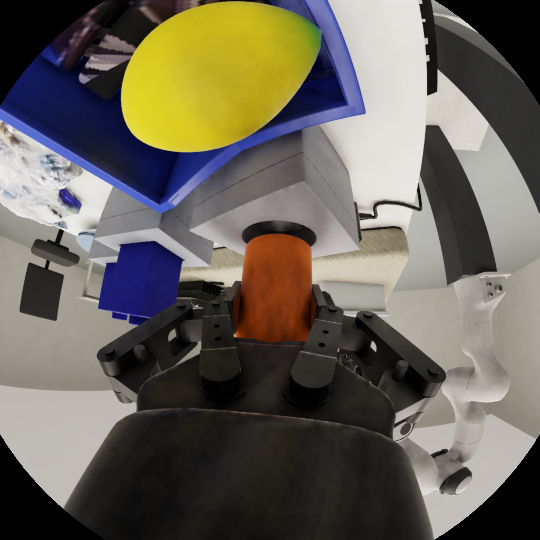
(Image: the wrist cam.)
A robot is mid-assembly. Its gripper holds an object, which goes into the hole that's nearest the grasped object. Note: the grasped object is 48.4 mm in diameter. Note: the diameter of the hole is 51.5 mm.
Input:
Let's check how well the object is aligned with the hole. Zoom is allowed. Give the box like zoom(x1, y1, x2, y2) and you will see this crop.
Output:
zoom(190, 180, 400, 390)
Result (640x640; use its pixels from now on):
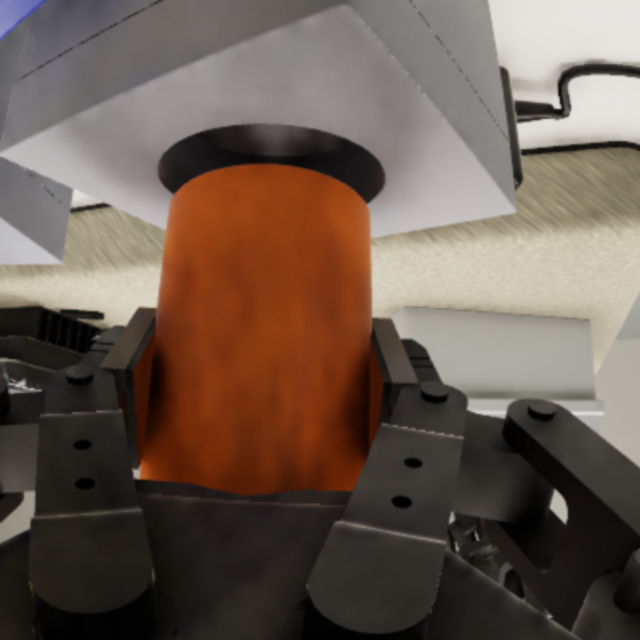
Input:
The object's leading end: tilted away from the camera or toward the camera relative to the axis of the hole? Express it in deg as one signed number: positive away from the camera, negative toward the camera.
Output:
+6
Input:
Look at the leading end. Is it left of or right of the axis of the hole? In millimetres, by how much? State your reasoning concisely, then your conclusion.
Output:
Leading end at [269, 216], hole at [271, 180]
Gap along the axis ≈ 5.7 mm
Pushed straight in, it lands at [270, 195]
Its miss has a component of 0.1 px left
Scale that way ≈ 4.21 px/mm
Offset = 0.1 / 4.21 = 0.0 mm
Answer: 0.0 mm
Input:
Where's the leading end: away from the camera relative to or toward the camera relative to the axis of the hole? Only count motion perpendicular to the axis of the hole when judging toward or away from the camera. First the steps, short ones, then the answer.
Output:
Leading end at [269, 216], hole at [271, 180]
Gap along the axis ≈ 5.7 mm
Pushed straight in, it lands at [270, 195]
Its miss has a component of 14.4 px away from the camera
Scale that way ≈ 1.72 px/mm
Offset = 14.4 / 1.72 = 8.4 mm
Answer: away
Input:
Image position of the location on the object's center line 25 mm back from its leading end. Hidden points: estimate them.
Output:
[264, 315]
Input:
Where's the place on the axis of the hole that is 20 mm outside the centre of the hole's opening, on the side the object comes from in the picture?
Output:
[267, 262]
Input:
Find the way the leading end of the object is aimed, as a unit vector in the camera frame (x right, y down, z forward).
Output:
[0.06, -0.92, 0.39]
